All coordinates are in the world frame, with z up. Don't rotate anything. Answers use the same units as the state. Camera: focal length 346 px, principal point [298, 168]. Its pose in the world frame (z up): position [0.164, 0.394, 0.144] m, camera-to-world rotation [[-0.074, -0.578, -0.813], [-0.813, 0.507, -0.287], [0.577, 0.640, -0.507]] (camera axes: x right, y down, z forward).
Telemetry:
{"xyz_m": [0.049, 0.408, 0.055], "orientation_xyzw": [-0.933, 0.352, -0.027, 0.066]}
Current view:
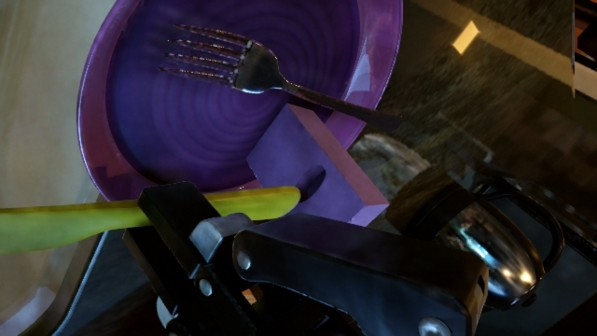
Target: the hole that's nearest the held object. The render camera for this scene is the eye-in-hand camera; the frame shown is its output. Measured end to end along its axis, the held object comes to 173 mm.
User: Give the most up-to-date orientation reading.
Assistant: [-0.933, 0.352, -0.027, 0.066]

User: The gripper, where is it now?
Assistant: [0.049, 0.408, 0.055]

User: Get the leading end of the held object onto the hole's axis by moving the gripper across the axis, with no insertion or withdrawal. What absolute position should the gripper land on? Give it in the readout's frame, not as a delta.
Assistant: [0.055, 0.402, 0.050]
